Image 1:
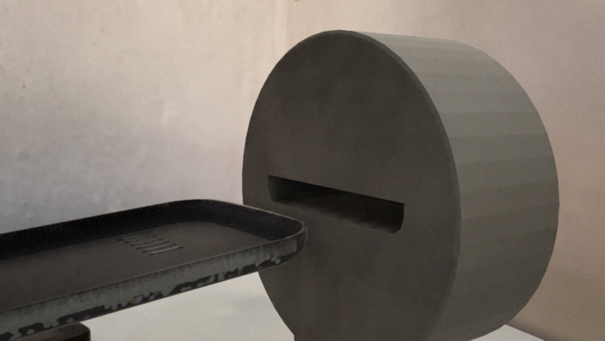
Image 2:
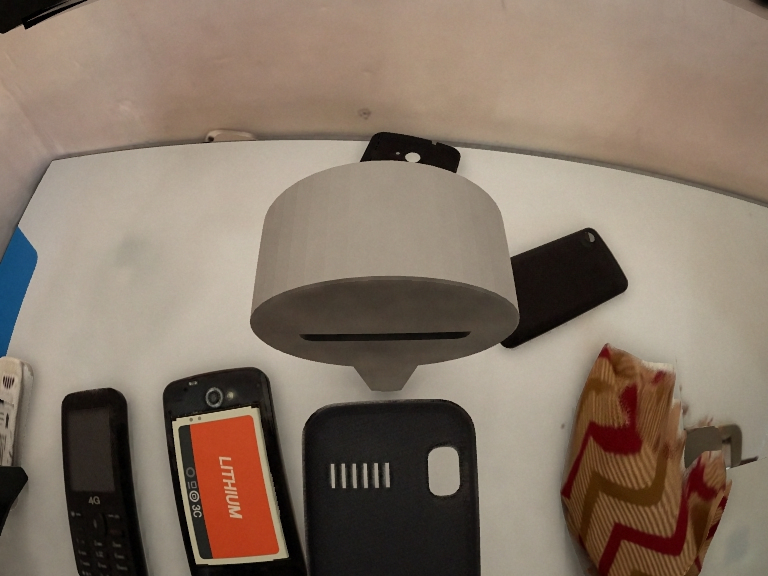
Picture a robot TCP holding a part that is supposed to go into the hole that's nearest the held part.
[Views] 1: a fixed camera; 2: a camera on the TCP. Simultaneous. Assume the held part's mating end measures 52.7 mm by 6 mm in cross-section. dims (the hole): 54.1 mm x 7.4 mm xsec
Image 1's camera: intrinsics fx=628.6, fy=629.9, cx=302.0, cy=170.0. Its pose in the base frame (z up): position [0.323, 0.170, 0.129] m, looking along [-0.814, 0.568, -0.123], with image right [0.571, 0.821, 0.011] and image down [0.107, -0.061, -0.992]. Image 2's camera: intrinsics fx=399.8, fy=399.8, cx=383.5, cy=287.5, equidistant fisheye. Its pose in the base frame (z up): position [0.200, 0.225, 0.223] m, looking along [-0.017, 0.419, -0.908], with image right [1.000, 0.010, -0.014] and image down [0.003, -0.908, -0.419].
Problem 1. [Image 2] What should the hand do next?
Tilt the part's back end 5° to the near side, pivoting on its leading end. Shift the part 2.2 mm to the near side. Then slide it straight in.
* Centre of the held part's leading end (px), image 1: [260, 219]
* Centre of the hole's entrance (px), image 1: [326, 201]
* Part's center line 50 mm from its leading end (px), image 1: [37, 271]
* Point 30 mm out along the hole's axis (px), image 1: [221, 214]
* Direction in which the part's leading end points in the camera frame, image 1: [0.79, -0.15, 0.59]
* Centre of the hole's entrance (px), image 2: [385, 337]
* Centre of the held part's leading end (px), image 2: [387, 400]
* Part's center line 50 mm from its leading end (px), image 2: [393, 556]
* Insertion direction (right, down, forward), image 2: [-0.01, -0.91, 0.42]
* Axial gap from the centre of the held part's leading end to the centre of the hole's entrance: 19.9 mm
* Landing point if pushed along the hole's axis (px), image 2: [386, 339]
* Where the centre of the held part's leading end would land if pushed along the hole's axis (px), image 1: [327, 210]

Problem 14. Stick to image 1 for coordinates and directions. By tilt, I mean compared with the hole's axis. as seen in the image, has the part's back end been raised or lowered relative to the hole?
it's been lowered.

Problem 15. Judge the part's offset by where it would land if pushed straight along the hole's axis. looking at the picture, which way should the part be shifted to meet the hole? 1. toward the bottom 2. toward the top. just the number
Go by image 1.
2

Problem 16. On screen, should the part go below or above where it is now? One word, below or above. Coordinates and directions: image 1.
above
